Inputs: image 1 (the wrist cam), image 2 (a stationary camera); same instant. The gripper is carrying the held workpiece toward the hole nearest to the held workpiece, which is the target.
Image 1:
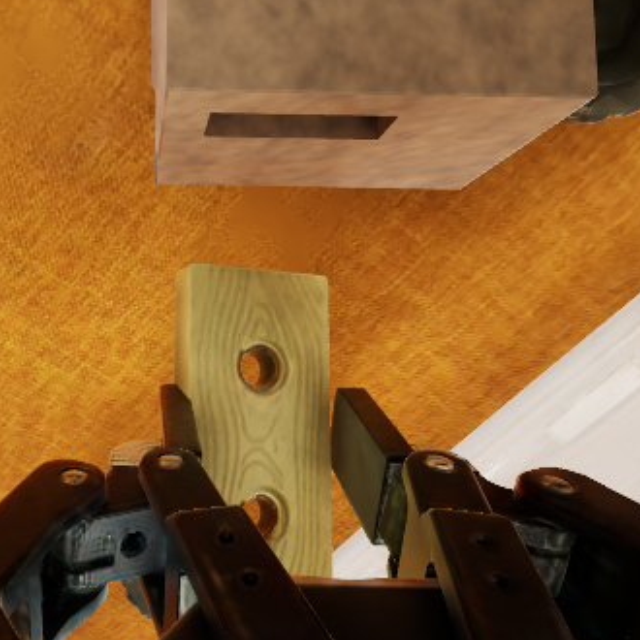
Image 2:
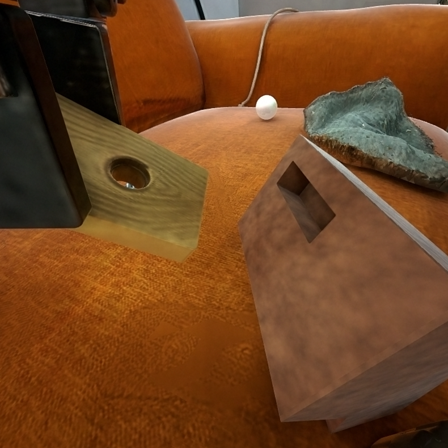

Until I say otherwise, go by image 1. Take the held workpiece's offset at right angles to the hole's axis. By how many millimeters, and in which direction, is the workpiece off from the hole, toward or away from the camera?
24.0 mm away from the camera
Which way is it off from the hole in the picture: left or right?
Left
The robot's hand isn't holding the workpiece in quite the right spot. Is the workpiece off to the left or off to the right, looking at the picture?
It's off to the left.
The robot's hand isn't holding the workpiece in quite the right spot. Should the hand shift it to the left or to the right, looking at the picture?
It should shift it to the right.
